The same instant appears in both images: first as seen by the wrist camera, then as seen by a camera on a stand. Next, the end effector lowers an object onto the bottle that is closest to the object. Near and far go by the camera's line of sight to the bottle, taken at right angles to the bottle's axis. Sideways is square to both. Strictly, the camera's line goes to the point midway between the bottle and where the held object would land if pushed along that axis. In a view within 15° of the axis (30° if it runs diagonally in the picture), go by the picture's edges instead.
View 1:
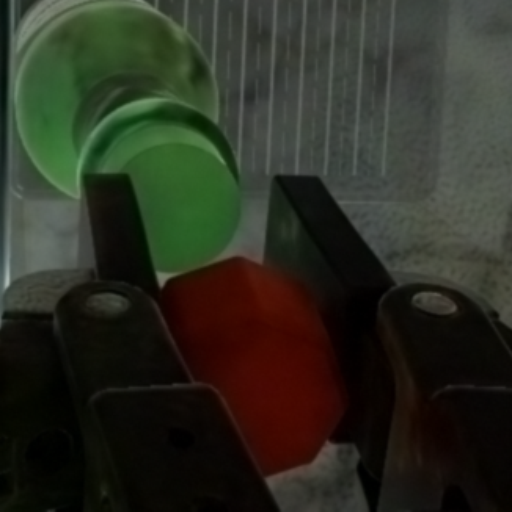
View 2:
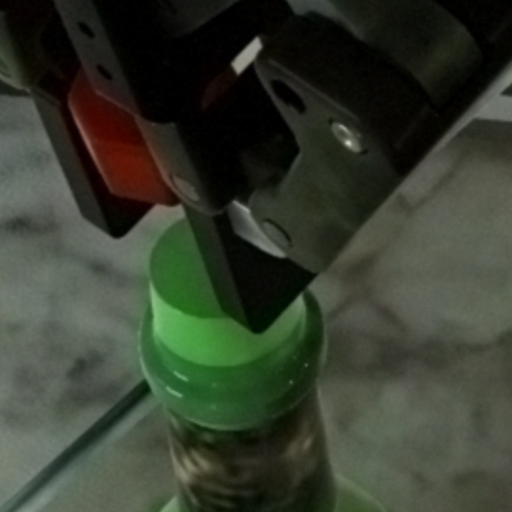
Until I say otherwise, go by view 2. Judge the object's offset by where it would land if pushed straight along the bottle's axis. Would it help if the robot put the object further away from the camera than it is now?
Yes
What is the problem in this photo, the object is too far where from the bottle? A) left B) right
A
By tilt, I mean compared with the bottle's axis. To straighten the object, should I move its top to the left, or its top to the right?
Top to the right
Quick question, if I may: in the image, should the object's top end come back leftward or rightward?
It should come back 8.1° rightward.
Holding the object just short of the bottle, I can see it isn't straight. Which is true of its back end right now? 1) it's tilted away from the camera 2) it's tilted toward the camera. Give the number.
2
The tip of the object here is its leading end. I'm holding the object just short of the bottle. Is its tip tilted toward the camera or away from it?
Away from the camera.
